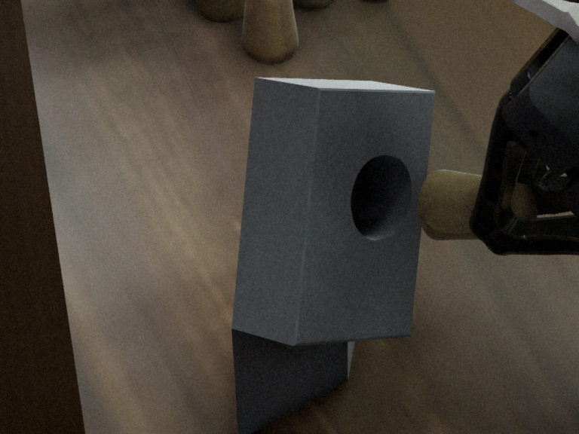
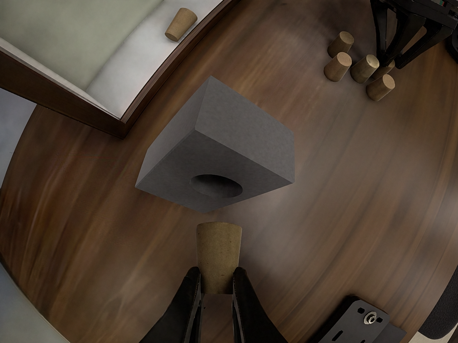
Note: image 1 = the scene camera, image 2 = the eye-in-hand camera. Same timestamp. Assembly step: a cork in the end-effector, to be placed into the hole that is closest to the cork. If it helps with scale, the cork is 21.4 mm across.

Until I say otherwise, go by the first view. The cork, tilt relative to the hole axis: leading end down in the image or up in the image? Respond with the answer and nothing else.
down
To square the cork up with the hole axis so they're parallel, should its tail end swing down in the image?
yes
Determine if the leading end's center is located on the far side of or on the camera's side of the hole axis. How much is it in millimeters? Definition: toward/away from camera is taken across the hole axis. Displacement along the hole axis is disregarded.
4.7 mm to the far side
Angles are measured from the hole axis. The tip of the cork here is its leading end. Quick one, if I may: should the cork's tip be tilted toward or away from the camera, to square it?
Away
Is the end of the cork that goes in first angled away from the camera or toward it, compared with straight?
toward
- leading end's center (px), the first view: x=439, y=204
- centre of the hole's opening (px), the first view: x=381, y=197
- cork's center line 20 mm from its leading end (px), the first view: x=493, y=208
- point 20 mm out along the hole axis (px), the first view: x=429, y=207
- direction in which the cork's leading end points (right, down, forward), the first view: [-0.74, -0.06, 0.67]
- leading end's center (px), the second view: x=218, y=228
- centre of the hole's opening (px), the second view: x=215, y=187
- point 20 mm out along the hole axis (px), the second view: x=209, y=226
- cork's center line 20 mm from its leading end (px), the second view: x=217, y=270
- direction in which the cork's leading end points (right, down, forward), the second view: [0.02, -0.87, 0.50]
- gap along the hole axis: 19.5 mm
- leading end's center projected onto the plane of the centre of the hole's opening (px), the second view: x=224, y=190
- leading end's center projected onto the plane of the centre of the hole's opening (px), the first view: x=392, y=194
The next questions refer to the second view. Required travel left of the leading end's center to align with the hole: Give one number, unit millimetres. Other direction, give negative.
4.5
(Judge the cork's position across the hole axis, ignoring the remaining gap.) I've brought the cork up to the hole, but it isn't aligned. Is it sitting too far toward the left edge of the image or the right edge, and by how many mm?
The right edge, 4.5 mm
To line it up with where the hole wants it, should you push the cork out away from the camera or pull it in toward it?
Pull in
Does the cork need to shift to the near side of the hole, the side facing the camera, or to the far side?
near
